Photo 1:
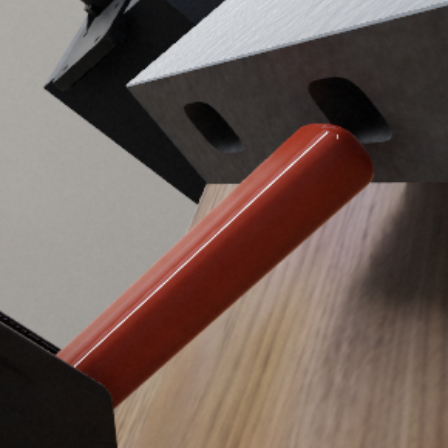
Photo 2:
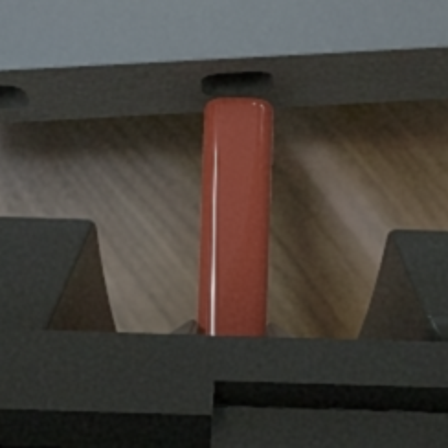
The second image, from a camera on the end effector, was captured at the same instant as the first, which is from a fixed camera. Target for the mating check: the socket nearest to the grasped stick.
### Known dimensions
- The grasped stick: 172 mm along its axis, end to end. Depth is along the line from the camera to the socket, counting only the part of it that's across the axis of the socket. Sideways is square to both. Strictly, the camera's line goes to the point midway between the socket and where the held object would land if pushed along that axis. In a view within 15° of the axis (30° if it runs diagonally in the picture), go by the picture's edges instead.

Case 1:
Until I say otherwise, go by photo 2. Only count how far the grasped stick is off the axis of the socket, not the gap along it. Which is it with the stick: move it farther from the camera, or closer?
Move it closer to the camera, 4.1 mm.
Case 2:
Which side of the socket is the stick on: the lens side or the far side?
the far side
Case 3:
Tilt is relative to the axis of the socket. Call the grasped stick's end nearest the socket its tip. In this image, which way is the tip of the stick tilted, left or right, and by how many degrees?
Right, 5 degrees
